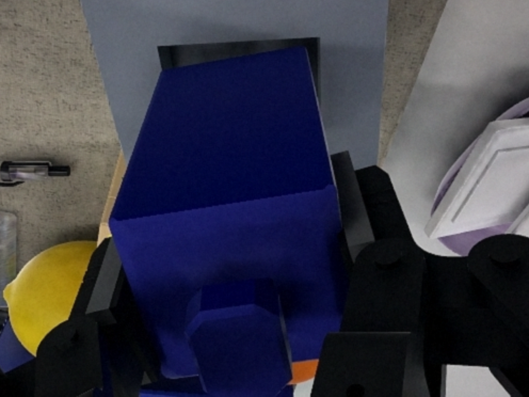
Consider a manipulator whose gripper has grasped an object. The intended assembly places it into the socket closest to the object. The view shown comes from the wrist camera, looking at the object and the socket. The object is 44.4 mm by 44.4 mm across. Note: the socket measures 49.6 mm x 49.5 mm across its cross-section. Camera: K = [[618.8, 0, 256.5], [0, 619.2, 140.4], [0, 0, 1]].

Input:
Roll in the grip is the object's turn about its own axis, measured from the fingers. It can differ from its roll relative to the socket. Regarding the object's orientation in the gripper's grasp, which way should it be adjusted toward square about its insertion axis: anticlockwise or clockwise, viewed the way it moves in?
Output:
Anticlockwise
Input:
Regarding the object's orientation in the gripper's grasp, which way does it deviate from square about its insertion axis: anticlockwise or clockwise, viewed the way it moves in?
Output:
Clockwise
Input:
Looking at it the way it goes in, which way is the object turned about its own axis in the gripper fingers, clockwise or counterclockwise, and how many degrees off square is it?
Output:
7° clockwise
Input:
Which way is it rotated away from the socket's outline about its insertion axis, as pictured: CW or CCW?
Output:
CCW
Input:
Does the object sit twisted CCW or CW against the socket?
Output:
It sits twisted 6° CCW.
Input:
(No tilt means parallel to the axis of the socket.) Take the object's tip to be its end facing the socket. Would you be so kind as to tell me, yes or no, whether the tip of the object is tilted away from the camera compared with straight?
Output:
Yes
